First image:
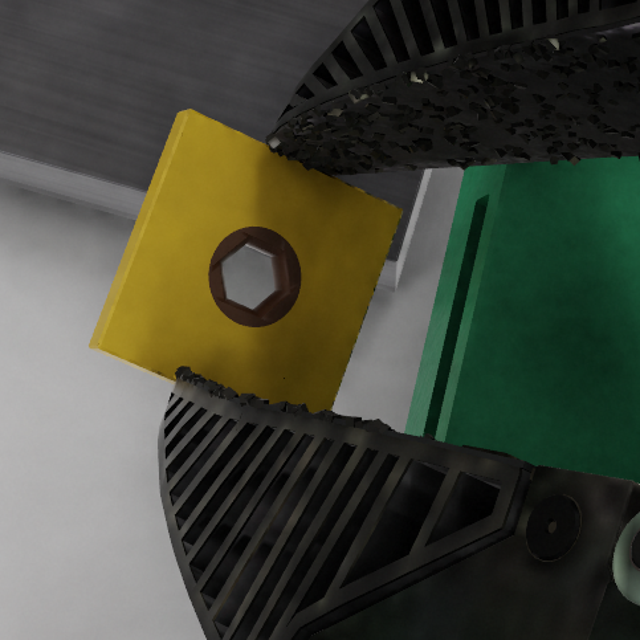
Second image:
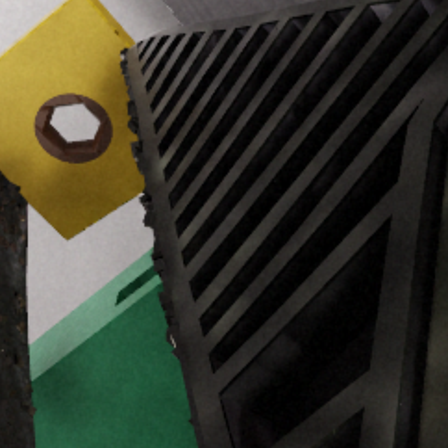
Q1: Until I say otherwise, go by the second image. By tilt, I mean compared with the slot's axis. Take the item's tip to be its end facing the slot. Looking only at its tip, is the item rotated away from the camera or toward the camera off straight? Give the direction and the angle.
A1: Away from the camera, 10°
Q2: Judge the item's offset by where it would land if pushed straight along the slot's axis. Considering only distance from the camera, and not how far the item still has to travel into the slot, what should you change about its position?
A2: Move it closer to the camera
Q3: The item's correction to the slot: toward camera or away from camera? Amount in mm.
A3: Toward camera, 6.8 mm.
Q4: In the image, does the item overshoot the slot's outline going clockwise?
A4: Yes.
